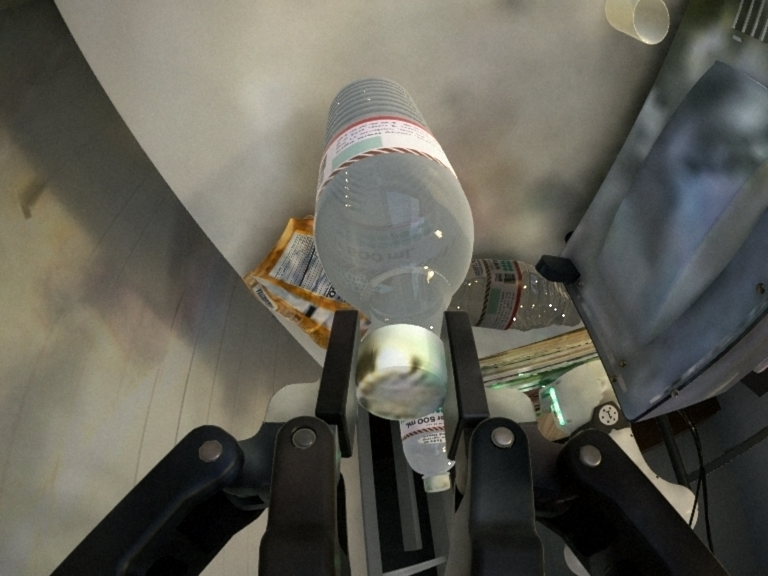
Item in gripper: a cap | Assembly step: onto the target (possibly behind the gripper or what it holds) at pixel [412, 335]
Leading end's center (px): [401, 358]
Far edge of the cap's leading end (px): [405, 387]
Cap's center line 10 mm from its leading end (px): [401, 384]
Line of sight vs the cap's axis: 46°
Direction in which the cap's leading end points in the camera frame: [0.04, -0.56, 0.82]
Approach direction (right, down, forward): [-0.09, -0.74, 0.67]
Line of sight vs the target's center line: 56°
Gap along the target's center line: 6.0 mm
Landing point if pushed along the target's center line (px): [399, 341]
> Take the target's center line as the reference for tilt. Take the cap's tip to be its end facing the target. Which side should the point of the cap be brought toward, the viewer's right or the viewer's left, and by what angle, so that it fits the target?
The viewer's left, 6°
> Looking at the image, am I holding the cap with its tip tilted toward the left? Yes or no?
No
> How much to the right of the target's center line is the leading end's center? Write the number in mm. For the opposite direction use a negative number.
-4.1
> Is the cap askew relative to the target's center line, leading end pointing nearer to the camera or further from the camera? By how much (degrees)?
14° further
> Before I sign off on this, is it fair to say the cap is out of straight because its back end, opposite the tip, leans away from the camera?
No
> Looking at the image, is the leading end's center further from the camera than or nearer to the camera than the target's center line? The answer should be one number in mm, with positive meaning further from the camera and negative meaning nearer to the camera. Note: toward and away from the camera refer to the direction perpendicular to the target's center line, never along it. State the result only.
2.6
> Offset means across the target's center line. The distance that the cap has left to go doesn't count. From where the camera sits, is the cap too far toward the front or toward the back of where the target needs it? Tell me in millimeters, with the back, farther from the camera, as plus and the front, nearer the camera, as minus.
+2.6 mm
